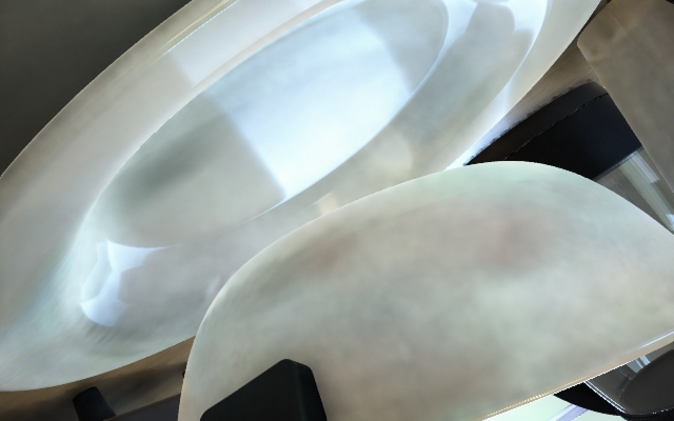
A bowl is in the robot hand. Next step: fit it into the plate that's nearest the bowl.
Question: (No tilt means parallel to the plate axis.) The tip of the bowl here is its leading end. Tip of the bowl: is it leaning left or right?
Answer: Right.

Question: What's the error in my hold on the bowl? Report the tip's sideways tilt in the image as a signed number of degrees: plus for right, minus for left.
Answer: 12.8°

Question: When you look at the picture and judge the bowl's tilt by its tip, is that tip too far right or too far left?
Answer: The tip is too far right.

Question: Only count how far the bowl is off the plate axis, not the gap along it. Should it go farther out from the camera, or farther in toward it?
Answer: Farther in toward the camera, 16.8 mm.
